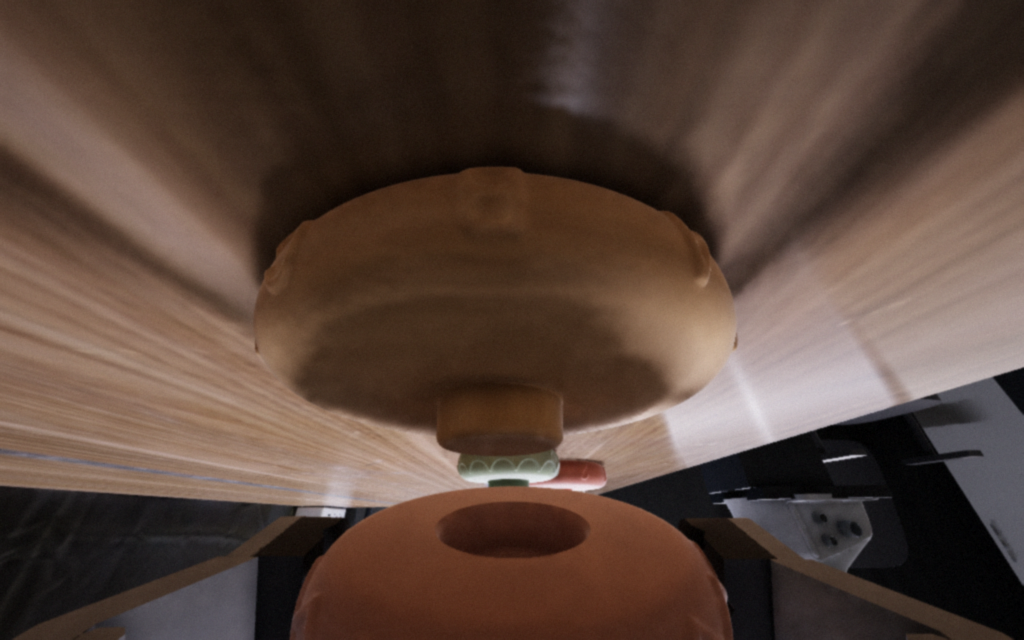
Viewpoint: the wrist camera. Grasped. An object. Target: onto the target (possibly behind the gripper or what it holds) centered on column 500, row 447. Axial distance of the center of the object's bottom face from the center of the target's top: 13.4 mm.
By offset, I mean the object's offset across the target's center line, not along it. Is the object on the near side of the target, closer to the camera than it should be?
No

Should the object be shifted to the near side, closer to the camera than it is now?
Yes
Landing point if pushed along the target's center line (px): (511, 456)

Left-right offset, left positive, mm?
-2.6 mm

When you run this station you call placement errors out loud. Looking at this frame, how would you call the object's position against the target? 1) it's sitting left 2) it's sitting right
2

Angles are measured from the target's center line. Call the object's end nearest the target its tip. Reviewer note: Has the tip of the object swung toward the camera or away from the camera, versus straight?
The tip has swung 17° toward the camera.
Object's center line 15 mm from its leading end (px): (512, 607)
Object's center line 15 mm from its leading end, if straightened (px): (513, 617)
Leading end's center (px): (512, 523)
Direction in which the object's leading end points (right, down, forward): [0.00, -0.97, 0.24]

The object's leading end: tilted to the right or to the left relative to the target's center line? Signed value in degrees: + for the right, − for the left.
0
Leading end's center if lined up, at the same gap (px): (499, 524)
